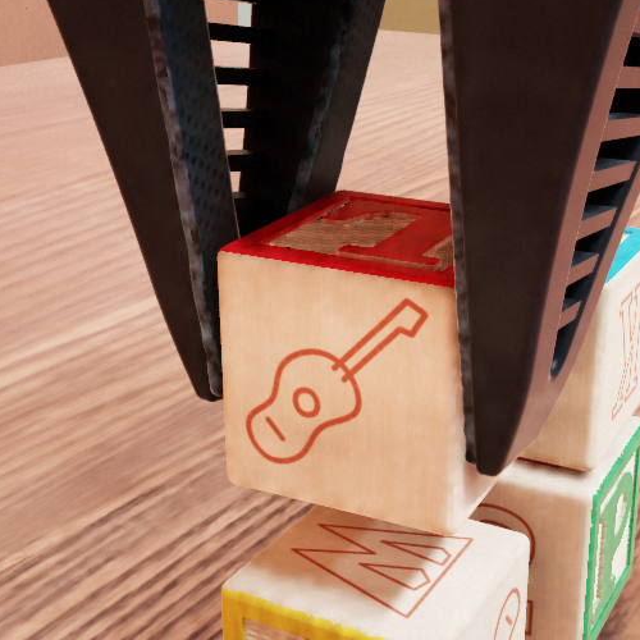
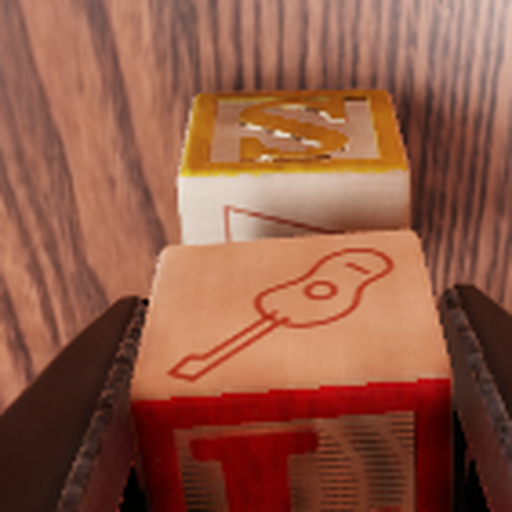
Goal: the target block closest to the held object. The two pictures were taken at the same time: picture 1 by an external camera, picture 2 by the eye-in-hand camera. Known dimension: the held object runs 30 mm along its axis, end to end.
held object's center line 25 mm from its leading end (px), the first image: (390, 268)
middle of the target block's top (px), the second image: (297, 273)
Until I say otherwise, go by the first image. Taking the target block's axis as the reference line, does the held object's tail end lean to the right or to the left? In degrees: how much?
left, 1°
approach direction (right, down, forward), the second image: [-0.06, -0.49, 0.87]
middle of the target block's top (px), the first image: (381, 556)
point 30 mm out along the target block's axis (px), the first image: (384, 336)
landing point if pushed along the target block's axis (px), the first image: (388, 550)
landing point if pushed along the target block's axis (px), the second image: (296, 283)
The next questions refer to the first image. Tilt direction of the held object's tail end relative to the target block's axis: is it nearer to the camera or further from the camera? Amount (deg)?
nearer, 1°
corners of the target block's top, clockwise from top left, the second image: (174, 175), (412, 168), (406, 360), (192, 367)
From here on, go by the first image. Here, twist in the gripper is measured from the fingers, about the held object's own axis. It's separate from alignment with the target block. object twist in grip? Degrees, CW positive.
-2°
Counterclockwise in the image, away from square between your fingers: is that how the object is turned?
Yes
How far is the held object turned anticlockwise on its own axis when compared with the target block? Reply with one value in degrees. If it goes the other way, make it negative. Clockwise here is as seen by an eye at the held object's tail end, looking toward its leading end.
3
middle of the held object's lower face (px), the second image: (297, 339)
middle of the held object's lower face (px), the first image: (389, 457)
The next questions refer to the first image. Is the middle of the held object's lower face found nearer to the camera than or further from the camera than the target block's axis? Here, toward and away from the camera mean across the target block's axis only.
further
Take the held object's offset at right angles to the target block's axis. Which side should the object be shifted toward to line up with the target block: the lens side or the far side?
the lens side
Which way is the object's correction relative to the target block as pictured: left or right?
Left
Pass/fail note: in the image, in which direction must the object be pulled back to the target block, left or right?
Left
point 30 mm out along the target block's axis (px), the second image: (301, 417)
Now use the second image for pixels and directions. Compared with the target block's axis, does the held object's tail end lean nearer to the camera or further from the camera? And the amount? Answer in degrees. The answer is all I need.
nearer, 1°
